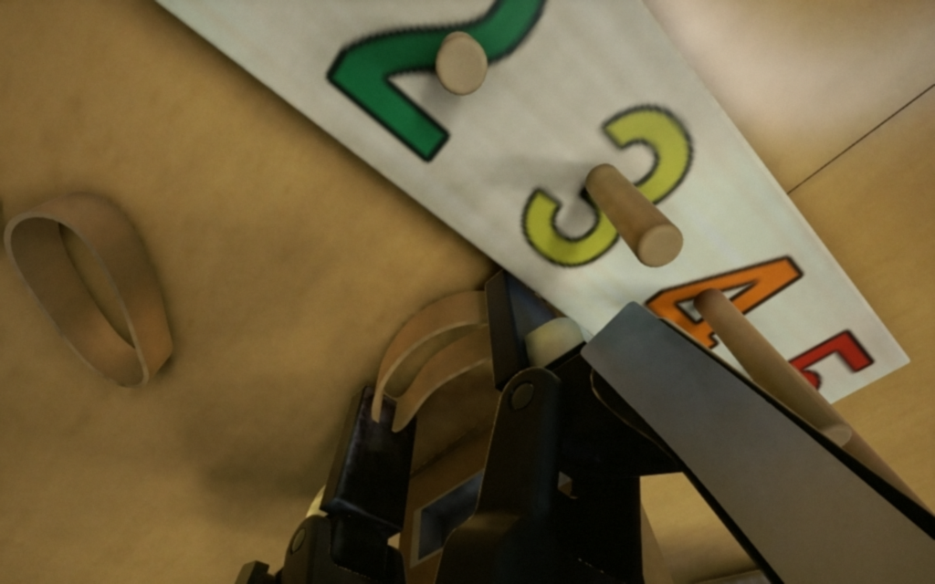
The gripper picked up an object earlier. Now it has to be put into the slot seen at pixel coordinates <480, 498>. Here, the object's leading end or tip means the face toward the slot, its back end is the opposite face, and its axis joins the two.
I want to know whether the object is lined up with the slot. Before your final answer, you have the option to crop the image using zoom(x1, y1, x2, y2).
zoom(360, 164, 780, 584)
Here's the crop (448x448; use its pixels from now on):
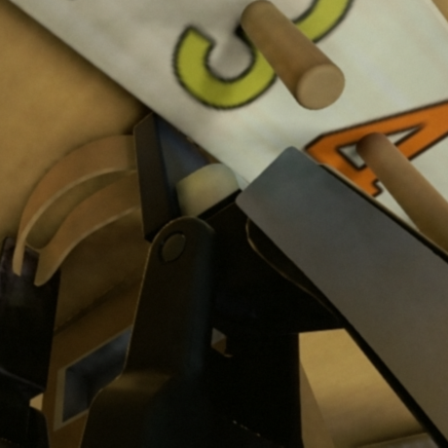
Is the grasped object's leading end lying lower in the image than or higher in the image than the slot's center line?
higher
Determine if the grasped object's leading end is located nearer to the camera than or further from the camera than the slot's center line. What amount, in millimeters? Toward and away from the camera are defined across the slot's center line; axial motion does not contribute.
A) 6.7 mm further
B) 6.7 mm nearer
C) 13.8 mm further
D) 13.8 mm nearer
B
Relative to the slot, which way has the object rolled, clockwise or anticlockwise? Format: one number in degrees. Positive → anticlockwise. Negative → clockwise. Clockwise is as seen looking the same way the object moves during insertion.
-0.4
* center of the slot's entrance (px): (128, 356)
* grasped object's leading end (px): (101, 223)
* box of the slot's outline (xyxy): [62, 286, 211, 423]
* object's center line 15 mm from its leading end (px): (59, 195)
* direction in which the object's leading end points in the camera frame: [0.71, 0.57, 0.41]
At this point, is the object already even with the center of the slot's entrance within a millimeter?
no
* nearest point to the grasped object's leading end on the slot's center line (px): (38, 308)
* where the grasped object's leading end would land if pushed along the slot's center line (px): (183, 279)
